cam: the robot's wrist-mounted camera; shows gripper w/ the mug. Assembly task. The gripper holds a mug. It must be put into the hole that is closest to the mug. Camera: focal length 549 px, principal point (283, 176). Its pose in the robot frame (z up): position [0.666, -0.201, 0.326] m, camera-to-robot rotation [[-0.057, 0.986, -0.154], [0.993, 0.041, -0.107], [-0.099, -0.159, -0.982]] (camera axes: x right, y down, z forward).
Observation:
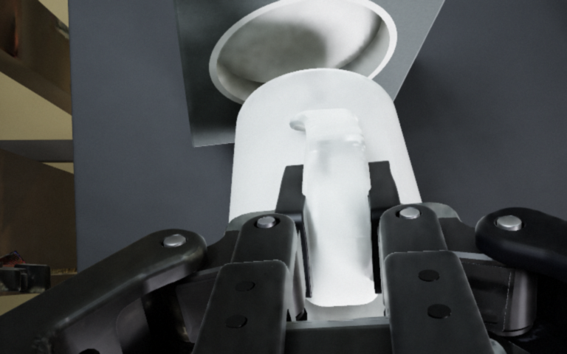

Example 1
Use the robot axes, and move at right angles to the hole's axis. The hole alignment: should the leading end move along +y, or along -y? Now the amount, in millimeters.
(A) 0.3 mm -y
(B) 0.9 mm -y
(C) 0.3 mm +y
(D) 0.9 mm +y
B
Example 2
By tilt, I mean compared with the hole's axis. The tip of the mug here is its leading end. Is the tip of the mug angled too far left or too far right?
Too far right
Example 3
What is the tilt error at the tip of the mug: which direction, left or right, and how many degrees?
Right, 5.7°
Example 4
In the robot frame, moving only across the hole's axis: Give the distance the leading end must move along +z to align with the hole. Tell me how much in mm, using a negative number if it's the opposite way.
21.0
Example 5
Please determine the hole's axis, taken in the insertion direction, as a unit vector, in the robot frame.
[-0.94, -0.25, -0.22]
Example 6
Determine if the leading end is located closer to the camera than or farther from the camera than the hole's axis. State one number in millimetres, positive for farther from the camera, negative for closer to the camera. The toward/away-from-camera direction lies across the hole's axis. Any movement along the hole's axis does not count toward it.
21.5
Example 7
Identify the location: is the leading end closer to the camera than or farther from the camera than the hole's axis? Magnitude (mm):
Farther, 21.5 mm
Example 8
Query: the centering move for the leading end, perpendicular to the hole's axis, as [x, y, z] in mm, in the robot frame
[-4.7, -0.9, 21.0]
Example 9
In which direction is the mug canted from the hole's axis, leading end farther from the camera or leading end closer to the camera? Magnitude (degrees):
Farther, 10.5°
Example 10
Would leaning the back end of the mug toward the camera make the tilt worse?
Yes
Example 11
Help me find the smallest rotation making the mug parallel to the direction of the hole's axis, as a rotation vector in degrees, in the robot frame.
[-4, 10, 6]
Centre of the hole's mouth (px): (303, 60)
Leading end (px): (315, 120)
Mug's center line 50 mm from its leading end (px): (324, 220)
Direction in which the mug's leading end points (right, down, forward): [-0.04, -0.84, 0.54]
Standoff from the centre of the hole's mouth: 17.7 mm
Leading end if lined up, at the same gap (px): (311, 96)
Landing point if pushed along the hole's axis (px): (307, 87)
